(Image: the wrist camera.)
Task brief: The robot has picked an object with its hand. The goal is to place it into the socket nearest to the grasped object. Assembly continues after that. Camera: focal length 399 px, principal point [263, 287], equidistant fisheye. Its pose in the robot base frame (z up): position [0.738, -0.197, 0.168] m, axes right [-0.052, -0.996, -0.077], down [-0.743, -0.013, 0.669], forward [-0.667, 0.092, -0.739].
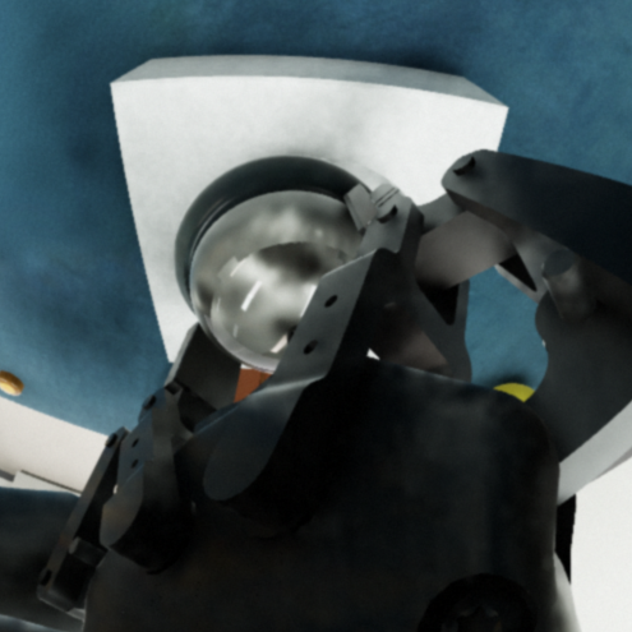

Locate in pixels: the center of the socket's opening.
[317, 257]
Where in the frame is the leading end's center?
[285, 261]
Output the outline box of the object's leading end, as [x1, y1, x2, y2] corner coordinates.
[174, 153, 390, 344]
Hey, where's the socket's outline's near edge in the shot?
[320, 158]
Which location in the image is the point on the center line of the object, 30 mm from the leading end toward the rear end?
[294, 311]
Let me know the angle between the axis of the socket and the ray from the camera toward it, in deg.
38 degrees
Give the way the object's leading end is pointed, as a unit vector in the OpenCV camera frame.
[-0.04, -0.56, 0.83]
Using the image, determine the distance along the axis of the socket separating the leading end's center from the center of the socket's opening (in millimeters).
8 mm
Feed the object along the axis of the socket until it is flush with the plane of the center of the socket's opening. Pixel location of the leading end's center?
[285, 248]
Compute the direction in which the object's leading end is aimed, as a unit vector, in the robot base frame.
[-0.13, 0.13, -0.98]
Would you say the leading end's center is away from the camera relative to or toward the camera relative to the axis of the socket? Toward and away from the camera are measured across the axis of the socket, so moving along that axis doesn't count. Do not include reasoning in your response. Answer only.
toward
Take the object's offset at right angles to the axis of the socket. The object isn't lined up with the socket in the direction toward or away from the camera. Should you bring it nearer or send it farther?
Farther
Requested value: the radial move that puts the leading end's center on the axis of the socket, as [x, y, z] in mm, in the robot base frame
[-4.0, -12.5, 0.0]
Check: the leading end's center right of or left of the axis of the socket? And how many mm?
left, 12 mm
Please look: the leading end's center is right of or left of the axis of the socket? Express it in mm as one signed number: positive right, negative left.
-12
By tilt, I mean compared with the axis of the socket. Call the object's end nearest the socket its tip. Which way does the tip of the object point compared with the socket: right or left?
Left
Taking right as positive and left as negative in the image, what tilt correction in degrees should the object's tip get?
7°
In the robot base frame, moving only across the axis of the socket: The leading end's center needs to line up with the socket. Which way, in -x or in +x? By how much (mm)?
-x, 4 mm
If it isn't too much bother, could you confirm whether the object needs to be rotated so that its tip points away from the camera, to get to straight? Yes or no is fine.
No
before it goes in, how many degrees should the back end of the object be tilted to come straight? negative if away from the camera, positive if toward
-8°
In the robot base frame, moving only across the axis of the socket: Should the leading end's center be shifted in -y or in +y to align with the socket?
-y
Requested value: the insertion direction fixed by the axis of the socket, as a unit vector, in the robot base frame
[0.00, 0.00, -1.00]
